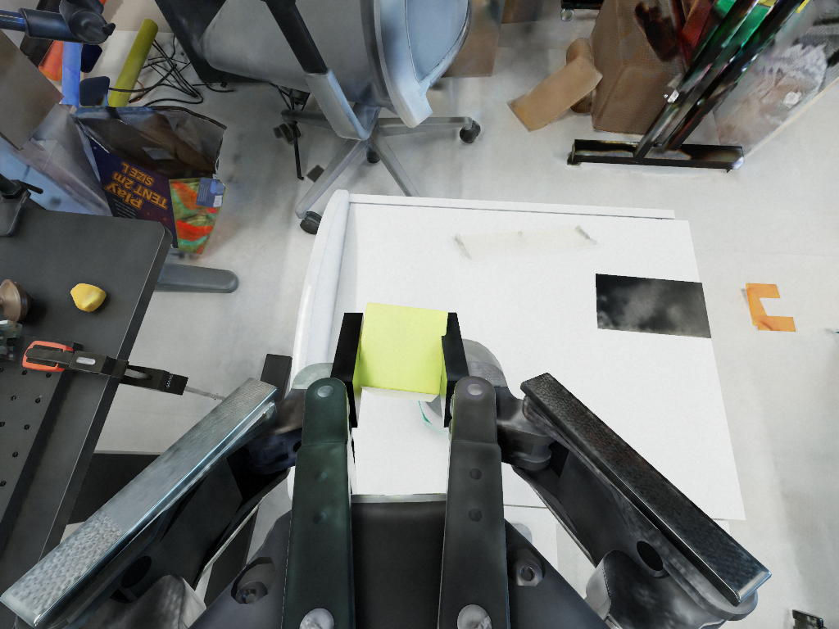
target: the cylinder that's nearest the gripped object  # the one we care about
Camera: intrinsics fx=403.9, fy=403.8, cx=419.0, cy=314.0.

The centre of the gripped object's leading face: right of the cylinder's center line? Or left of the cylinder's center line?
left
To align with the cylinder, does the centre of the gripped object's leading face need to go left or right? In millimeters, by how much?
right, 27.7 mm
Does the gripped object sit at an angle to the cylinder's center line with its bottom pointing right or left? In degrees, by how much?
left, 1 degree
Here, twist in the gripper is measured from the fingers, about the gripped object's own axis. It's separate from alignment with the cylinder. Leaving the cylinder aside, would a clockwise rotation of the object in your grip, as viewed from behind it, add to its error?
Yes
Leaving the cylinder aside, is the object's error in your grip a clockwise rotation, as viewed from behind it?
Yes
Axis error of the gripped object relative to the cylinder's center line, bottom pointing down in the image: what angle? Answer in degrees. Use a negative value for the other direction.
-5
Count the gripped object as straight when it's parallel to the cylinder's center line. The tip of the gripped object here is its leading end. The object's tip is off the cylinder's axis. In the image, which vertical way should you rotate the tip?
Down
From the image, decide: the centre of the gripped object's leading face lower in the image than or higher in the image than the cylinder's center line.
higher
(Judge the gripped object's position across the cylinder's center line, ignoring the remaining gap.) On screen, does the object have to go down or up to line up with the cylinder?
Down
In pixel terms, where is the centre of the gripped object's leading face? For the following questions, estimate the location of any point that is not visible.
[405, 368]
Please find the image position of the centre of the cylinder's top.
[461, 381]
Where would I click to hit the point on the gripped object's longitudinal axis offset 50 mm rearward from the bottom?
[403, 351]
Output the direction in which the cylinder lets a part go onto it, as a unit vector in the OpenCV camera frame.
[0.00, 0.34, 0.94]
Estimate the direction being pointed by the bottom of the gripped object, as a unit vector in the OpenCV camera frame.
[-0.01, 0.25, 0.97]
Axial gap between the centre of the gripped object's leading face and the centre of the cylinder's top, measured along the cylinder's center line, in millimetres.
Unclear when looking along the axis: roughly 0 to 15 mm. A side view would help.
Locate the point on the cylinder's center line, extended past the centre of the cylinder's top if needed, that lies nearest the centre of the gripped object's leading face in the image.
[462, 377]
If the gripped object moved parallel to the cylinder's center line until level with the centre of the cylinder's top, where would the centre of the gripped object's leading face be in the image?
[406, 372]
